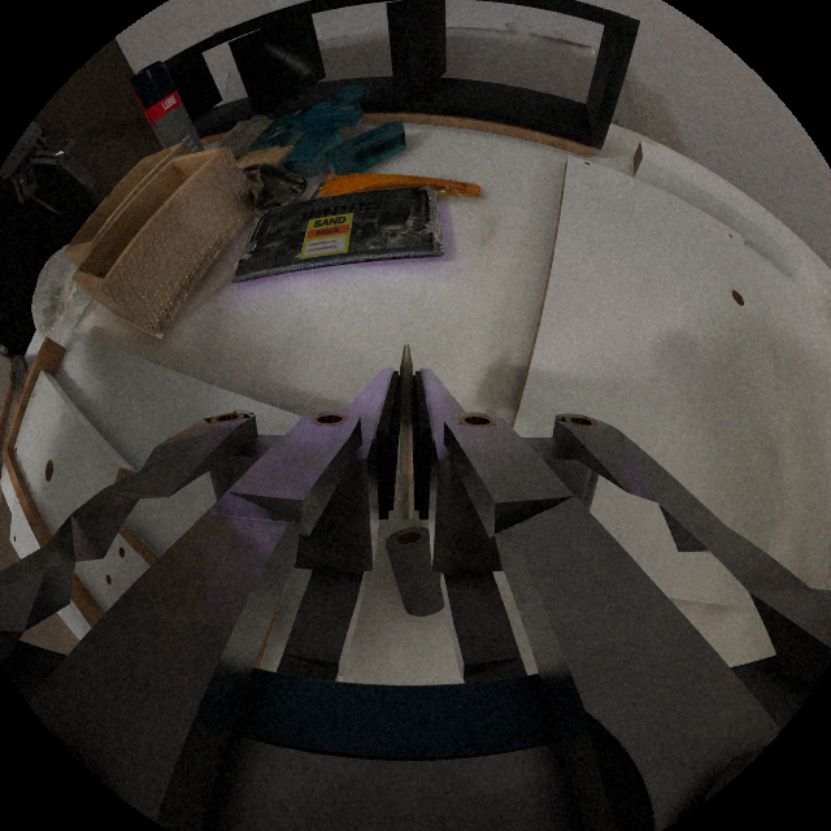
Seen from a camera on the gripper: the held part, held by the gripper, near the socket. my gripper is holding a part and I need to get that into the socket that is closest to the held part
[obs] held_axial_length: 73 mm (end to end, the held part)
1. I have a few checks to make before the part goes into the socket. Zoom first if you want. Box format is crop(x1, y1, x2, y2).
crop(340, 430, 480, 570)
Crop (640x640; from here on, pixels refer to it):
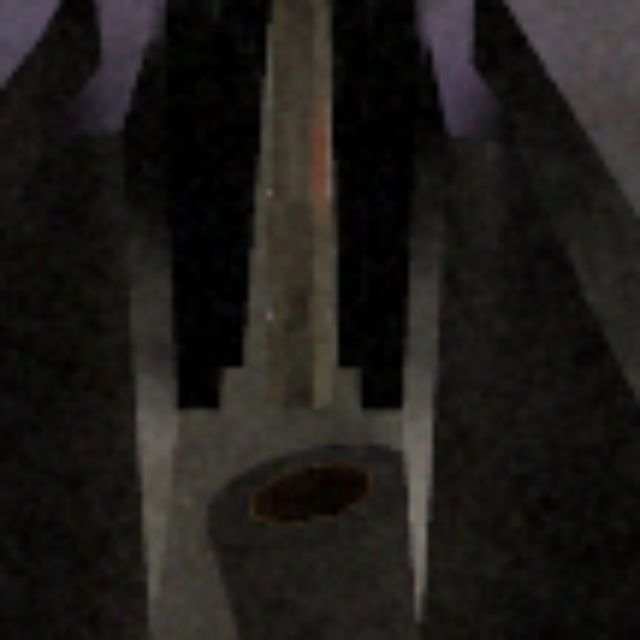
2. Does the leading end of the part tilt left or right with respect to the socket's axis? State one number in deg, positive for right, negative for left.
-13
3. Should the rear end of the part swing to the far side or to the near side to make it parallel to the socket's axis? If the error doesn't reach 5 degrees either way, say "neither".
neither
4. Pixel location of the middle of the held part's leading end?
(299, 397)
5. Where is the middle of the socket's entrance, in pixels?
(312, 493)
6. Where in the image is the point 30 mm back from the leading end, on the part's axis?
(300, 92)
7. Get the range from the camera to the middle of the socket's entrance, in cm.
15.2 cm
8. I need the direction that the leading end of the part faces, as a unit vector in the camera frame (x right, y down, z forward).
[-0.01, 0.99, 0.11]
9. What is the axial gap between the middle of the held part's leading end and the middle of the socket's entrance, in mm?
11 mm
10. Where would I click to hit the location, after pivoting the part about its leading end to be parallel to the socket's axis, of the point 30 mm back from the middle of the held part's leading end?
(225, 99)
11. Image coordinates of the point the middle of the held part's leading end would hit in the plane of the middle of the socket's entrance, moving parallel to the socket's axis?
(323, 494)
